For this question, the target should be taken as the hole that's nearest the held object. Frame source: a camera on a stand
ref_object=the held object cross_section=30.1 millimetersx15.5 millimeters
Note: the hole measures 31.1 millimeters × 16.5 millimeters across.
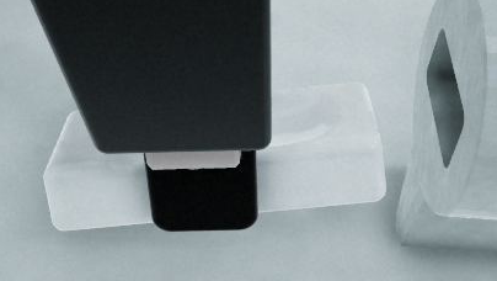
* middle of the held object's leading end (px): [377, 138]
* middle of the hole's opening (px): [443, 95]
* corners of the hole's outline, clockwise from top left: [442, 22], [466, 120], [445, 173], [425, 74]
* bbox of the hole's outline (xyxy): [425, 22, 466, 173]
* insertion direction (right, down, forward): [0.99, 0.08, 0.07]
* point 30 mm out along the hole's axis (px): [309, 84]
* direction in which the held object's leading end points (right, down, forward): [0.99, -0.10, -0.05]
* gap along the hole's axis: 14.4 mm
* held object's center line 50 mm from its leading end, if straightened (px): [147, 119]
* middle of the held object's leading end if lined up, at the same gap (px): [379, 90]
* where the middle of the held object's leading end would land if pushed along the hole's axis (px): [442, 143]

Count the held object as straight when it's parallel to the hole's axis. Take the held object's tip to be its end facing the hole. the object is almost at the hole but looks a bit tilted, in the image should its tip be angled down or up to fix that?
its tip should be angled down.

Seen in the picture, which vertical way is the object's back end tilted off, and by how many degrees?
Down, 10.2°

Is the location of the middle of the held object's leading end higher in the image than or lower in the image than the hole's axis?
lower

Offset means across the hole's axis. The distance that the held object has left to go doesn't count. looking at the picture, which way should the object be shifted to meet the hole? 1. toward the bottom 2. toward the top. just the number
2

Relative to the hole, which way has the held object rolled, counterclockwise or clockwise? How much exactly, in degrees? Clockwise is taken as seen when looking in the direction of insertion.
counterclockwise, 18.7 deg

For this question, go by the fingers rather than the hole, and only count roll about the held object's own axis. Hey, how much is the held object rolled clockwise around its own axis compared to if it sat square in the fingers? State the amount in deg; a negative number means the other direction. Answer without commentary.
-12.0

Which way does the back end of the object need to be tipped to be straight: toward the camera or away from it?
The back end needs to be tipped toward the camera.

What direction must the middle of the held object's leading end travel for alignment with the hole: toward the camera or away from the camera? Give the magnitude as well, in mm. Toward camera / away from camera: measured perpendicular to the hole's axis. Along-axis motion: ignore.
away, 1.3 mm

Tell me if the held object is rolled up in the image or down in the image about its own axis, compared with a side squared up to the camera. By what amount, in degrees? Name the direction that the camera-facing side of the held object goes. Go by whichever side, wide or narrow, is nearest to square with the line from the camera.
down, 29.3 deg
